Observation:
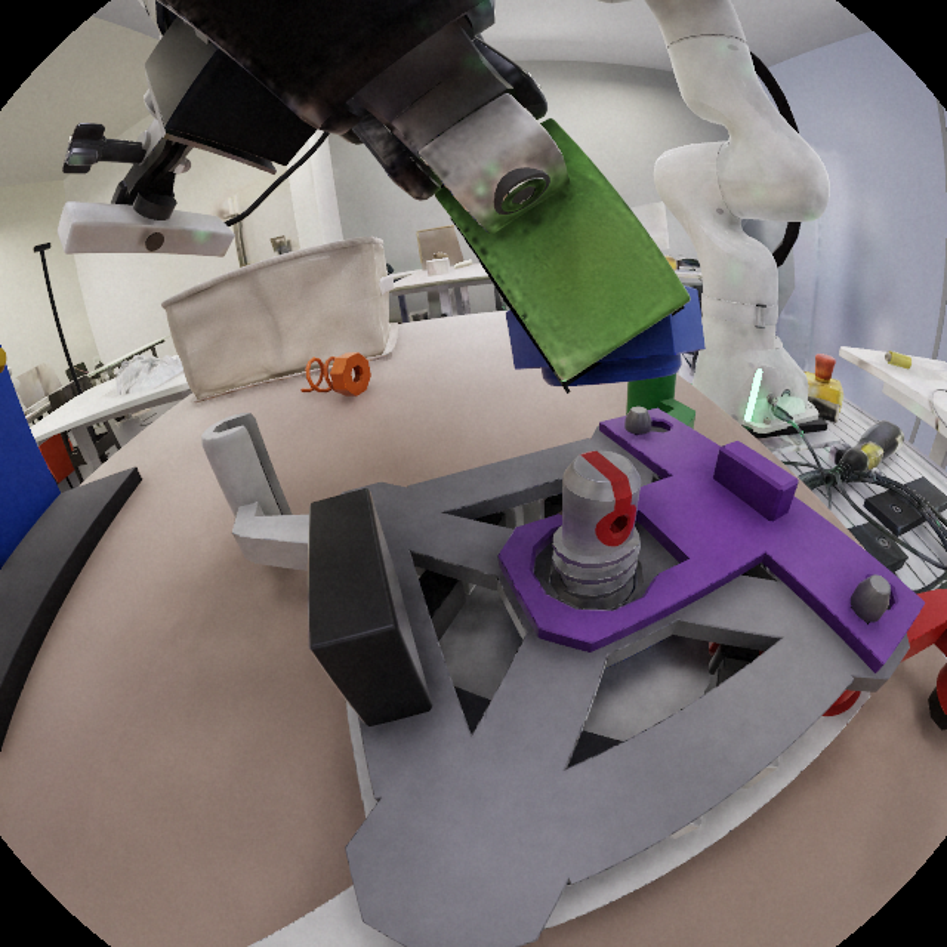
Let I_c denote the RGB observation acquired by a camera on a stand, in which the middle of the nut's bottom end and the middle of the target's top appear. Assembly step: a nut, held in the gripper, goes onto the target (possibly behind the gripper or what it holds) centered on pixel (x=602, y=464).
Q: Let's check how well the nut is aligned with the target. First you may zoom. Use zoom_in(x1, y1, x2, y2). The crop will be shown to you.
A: zoom_in(470, 310, 700, 540)
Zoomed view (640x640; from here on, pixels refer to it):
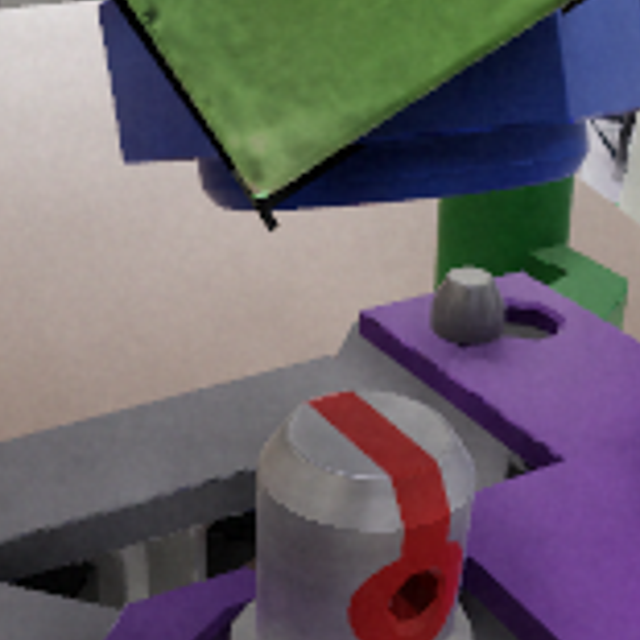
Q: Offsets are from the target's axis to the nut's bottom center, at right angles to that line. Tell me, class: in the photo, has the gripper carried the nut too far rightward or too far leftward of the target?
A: It has carried it too far rightward.
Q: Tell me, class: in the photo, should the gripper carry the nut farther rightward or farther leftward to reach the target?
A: It should carry it farther leftward.
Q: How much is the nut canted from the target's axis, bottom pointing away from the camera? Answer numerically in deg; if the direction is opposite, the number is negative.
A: -15
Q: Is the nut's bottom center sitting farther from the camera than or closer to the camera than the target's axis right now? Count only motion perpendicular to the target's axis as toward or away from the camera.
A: farther
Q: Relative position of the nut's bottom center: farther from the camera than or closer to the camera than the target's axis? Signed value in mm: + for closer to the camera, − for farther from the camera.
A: -8.1
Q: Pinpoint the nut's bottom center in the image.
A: [397, 186]
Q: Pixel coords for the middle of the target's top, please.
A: [368, 430]
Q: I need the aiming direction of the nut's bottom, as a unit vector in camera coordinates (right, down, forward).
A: [0.17, 0.95, 0.26]
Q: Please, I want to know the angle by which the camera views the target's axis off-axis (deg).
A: 59
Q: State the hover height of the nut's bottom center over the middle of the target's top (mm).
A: 15.4
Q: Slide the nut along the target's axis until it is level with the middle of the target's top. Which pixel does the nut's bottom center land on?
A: [389, 377]
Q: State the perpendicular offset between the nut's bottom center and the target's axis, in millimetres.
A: 8.2
